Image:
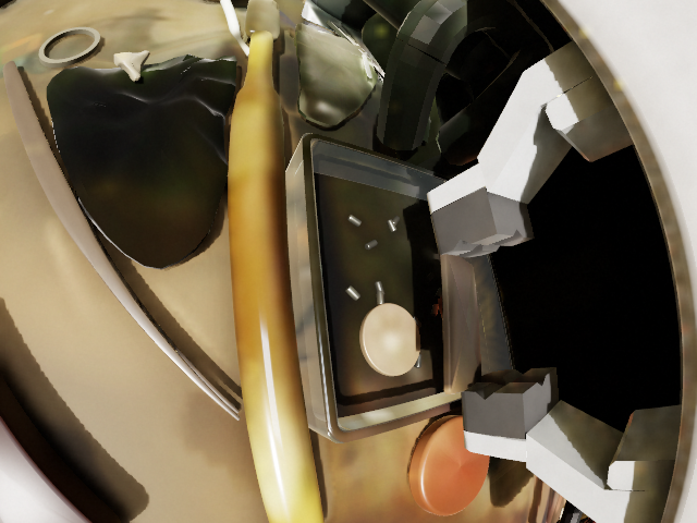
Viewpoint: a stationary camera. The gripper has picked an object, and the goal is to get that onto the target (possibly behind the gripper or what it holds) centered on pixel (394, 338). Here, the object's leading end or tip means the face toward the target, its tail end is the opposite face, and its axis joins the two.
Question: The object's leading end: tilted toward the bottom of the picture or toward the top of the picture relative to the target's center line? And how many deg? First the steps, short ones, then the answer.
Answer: Leading end at (457, 321)
10 mm back along its center line: (499, 314)
If it were straight, that would be at (494, 310)
The difference has a component of 5.1 px toward the bottom of the picture
At about 4.83 px/mm, that's 5.1 / 4.83 = 1.1 mm
Its tail end leans asin(1.1 / 10) = 6° that way, so its leading end points toward the top of the picture
Answer: 6° up
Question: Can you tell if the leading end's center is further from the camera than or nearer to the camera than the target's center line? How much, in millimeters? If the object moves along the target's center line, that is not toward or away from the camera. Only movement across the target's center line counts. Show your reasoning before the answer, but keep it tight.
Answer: Leading end at (457, 321), target at (394, 338)
Gap along the axis ≈ 20.6 mm
Pushed straight on, it lands at (399, 337)
Its miss has a component of 5.6 px further from the camera
Scale that way ≈ 2.83 px/mm
Offset = 5.6 / 2.83 = 2.0 mm
Answer: 2.0 mm further
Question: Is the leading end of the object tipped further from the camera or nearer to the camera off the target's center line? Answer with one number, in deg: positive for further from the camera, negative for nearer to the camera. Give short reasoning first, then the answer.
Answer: Leading end at (457, 321)
10 mm back along its center line: (499, 314)
If it were straight, that would be at (494, 310)
The difference has a component of 4.9 px further from the camera
At about 2.45 px/mm, that's 4.9 / 2.45 = 2.0 mm
Its tail end leans asin(2.0 / 10) = 12° that way, so its leading end points nearer to the camera
Answer: -12
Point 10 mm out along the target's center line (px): (419, 332)
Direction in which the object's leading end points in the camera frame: [-0.69, 0.24, 0.69]
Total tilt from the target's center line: 13°
